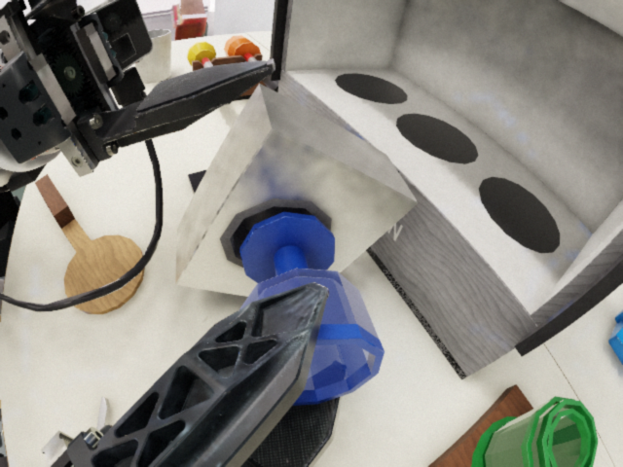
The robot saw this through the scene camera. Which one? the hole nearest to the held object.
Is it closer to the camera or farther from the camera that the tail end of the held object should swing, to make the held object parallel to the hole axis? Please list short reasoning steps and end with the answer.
If it were straight, the held object would be seen about 54° from end-on
It's seen about 40° from end-on
Its tail end leans 54 - 40 = 14° closer to the camera, so its leading end points farther from the camera
Answer: farther
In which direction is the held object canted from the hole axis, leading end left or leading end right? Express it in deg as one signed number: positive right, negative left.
1
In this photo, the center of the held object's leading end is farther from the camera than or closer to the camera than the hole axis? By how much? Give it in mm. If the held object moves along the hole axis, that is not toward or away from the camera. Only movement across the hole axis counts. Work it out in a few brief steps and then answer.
Leading end at (288, 252), hole at (277, 240)
Gap along the axis ≈ 7.8 mm
Pushed straight in, it lands at (284, 238)
Its miss has a component of 0.6 px farther from the camera
Scale that way ≈ 1.31 px/mm
Offset = 0.6 / 1.31 = 0.5 mm
Answer: farther, 0.5 mm
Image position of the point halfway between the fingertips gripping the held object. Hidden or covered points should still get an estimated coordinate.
(332, 332)
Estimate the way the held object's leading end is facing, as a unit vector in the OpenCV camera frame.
[-0.19, -0.58, 0.79]
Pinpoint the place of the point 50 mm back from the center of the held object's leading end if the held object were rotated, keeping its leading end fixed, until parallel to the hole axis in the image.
(314, 356)
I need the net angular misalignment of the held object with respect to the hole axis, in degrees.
15 deg
